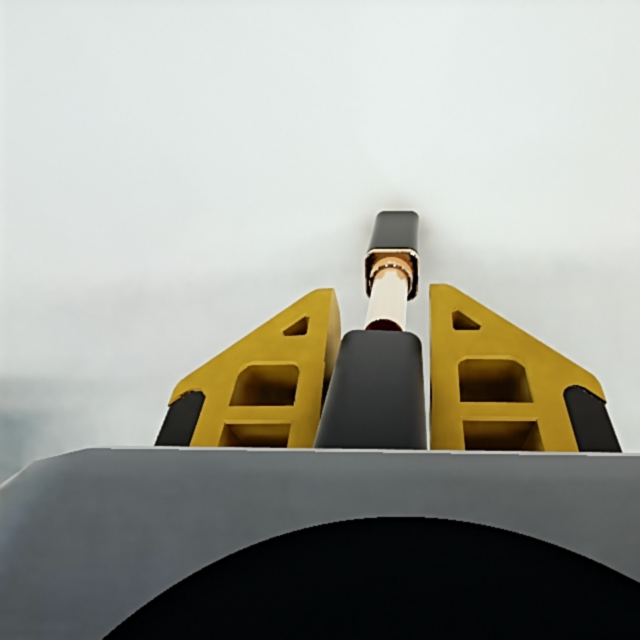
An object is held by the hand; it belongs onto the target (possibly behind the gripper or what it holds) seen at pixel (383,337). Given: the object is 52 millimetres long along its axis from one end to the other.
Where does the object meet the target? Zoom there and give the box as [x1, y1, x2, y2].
[230, 220, 490, 480]
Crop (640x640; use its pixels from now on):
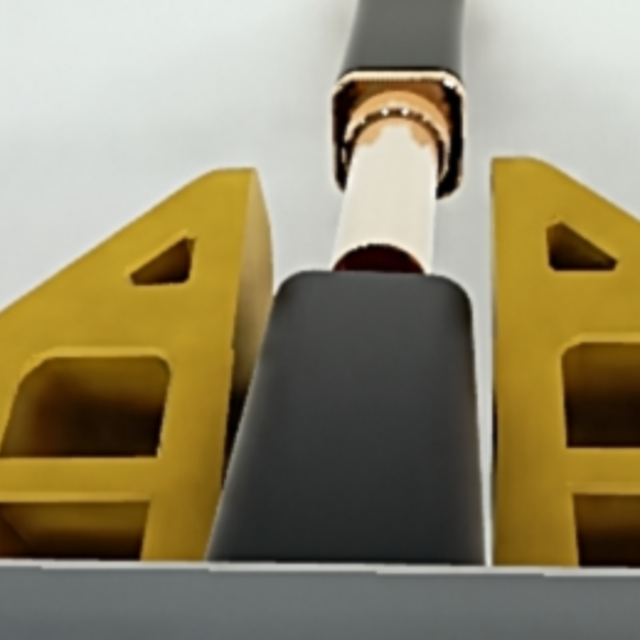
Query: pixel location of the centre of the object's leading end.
(370, 363)
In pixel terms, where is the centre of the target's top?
(378, 289)
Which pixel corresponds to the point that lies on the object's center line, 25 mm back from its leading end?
(353, 539)
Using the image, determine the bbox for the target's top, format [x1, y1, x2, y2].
[326, 241, 430, 335]
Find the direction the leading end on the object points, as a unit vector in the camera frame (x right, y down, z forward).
[0.13, -0.35, 0.93]
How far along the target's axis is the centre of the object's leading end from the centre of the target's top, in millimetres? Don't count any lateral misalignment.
21.9 mm
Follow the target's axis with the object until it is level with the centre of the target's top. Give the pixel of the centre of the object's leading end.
(385, 243)
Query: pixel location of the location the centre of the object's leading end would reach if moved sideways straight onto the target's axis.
(362, 414)
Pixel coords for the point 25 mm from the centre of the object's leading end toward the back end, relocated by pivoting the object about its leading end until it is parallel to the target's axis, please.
(345, 562)
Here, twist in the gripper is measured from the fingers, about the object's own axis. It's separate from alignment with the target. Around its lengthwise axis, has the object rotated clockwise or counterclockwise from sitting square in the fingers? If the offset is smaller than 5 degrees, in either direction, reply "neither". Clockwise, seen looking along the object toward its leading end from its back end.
neither
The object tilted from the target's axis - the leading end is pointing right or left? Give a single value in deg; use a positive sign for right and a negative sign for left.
-0.7
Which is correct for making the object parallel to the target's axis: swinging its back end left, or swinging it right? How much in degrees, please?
Left, 0.7 degrees
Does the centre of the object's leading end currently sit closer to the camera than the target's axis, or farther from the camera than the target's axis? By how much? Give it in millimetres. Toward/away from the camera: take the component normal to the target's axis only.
Closer, 4.5 mm
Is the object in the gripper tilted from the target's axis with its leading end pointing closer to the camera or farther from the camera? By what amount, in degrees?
Farther, 3.9 degrees
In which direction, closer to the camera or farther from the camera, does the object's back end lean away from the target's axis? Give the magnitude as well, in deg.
Closer, 3.9 degrees
